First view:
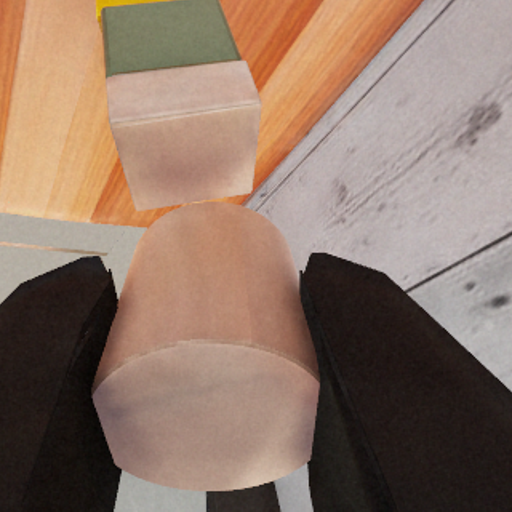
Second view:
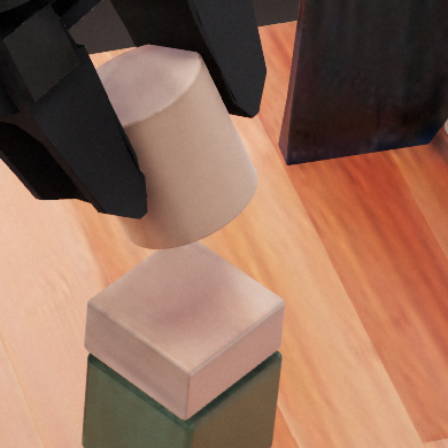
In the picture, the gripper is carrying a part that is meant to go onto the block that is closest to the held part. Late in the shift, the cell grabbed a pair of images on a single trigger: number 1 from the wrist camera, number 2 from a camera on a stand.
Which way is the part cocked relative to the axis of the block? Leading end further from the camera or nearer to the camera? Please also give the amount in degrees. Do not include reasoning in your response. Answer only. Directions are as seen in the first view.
Further, 27.1°

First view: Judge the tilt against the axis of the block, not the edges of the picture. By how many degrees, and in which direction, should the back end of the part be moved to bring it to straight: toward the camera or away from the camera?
27.1°, away from the camera
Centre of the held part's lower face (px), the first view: (213, 270)
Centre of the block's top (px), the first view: (191, 165)
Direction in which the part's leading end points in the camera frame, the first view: [-0.01, -0.51, 0.86]
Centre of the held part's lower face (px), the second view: (191, 204)
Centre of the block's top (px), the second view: (186, 299)
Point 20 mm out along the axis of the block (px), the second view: (192, 229)
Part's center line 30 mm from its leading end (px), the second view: (132, 84)
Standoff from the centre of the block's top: 27 mm
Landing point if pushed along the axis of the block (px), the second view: (183, 298)
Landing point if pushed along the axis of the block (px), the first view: (190, 163)

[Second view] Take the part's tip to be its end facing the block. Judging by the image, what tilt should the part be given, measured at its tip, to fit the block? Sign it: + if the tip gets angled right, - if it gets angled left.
-26.6°

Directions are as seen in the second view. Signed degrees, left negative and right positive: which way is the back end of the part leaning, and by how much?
-26.6°
